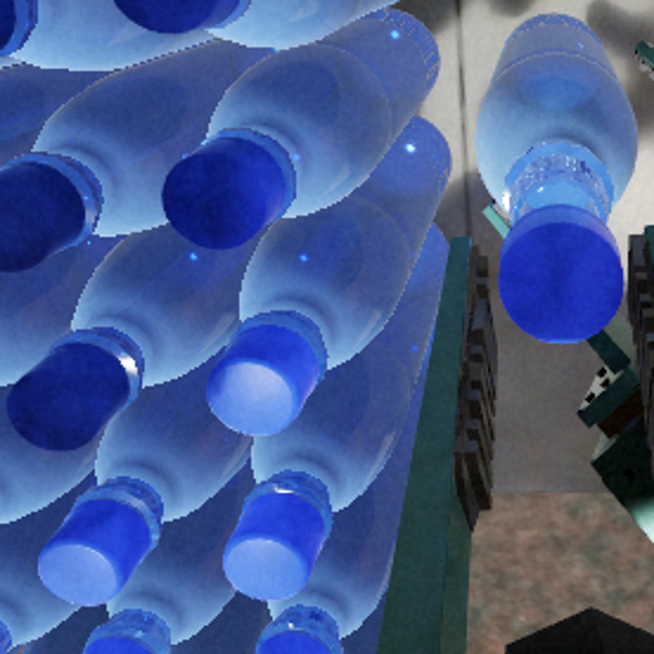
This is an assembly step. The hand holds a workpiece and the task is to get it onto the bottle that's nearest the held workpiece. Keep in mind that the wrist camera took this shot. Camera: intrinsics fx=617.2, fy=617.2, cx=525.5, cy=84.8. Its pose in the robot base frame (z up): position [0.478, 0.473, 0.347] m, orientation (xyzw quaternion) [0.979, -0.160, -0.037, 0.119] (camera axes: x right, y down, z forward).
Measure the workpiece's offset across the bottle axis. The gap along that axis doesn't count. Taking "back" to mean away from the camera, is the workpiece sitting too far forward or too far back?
too far back

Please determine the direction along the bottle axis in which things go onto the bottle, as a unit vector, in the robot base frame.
[0.00, 0.00, -1.00]

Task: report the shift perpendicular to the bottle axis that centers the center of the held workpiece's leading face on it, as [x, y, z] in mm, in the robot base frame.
[1.7, 5.1, 0.0]

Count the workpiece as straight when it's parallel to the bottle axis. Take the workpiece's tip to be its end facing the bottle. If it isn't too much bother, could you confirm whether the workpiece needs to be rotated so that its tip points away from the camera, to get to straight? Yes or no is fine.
No

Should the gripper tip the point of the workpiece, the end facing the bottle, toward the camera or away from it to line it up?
Toward the camera

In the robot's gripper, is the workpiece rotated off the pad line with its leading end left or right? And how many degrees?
right, 1°

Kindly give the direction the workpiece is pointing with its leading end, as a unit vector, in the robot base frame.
[-0.04, -0.12, -0.99]

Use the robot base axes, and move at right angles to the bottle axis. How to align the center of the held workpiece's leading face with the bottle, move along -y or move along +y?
+y
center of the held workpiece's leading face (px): (559, 261)
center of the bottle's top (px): (559, 220)
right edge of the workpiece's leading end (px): (620, 260)
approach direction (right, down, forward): [0.03, -0.24, 0.97]
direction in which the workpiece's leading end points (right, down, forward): [0.03, -0.12, 0.99]
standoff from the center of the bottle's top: 11 mm
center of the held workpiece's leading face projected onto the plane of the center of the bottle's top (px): (559, 239)
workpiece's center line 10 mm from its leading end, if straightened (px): (560, 284)
